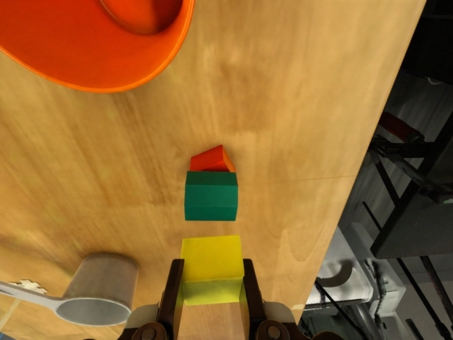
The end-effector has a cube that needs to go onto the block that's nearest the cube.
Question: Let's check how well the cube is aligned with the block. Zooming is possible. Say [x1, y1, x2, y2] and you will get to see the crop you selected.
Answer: [150, 180, 300, 330]
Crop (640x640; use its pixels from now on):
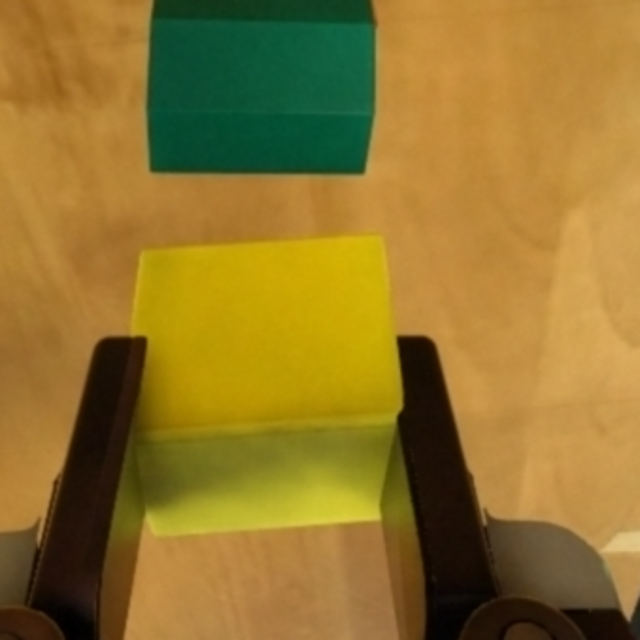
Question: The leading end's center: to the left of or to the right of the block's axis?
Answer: right
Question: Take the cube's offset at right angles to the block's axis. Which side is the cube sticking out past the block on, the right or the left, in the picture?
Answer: right
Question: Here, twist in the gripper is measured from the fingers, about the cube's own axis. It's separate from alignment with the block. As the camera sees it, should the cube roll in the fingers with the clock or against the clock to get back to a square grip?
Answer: with the clock
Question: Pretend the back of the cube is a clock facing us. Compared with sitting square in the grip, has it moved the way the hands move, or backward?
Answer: It has moved backward, 6°.
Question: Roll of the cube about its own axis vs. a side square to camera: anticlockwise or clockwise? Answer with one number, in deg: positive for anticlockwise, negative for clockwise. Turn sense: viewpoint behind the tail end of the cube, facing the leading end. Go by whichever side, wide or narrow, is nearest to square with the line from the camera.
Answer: 4
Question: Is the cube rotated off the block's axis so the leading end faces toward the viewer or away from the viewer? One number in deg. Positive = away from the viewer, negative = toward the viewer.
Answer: 0
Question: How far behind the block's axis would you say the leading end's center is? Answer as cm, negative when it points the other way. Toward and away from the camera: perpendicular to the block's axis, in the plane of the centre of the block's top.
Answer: 0.44
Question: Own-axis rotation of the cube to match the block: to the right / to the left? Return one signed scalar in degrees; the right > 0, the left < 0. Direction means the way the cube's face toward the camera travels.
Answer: 8
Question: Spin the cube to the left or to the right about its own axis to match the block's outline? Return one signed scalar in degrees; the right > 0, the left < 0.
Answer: 8
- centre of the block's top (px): [259, 144]
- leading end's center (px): [270, 291]
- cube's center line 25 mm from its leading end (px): [271, 463]
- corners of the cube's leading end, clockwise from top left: [141, 239], [381, 222], [382, 337], [171, 352]
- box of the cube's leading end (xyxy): [141, 222, 382, 352]
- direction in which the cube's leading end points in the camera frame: [-0.05, -0.61, 0.79]
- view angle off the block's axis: 49 degrees
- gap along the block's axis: 2.52 cm
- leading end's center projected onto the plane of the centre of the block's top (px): [268, 161]
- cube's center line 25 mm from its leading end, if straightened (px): [272, 463]
